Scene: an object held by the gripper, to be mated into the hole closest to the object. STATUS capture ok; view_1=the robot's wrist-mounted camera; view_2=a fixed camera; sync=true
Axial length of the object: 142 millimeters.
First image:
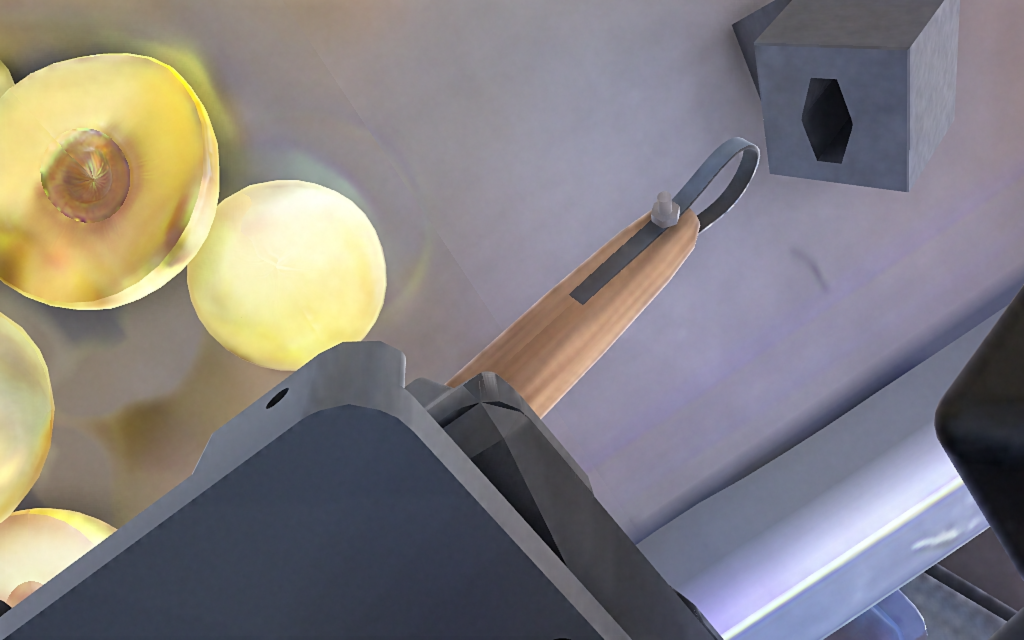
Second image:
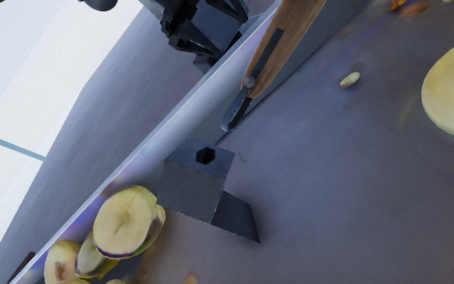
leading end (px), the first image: [753, 151]
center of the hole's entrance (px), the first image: [826, 121]
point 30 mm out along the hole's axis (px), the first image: [771, 195]
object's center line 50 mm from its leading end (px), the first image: [605, 293]
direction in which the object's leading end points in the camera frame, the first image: [0.71, -0.67, 0.23]
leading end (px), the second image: [225, 130]
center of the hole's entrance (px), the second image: [206, 155]
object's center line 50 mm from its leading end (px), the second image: [274, 49]
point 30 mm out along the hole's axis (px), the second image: [218, 110]
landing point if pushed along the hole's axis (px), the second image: [216, 162]
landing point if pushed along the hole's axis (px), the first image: [793, 101]

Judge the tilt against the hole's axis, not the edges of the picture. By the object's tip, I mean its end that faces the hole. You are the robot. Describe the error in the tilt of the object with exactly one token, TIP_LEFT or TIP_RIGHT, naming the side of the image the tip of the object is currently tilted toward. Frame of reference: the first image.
TIP_RIGHT

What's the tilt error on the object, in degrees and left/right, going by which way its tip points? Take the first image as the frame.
7° right

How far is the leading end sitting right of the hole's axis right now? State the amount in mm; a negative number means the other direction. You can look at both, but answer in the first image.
-9.3

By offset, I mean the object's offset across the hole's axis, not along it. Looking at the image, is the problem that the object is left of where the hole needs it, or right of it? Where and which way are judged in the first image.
It's left of it.

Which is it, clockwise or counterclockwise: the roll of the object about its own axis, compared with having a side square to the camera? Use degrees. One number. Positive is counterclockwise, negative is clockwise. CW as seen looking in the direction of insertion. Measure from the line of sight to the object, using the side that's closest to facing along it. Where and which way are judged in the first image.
27

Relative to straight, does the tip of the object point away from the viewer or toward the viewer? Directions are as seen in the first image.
toward

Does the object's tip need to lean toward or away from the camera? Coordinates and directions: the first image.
It needs to lean away from the camera.

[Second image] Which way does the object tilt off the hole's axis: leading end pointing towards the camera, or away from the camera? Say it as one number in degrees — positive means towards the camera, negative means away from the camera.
5

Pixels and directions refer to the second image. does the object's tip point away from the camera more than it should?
no
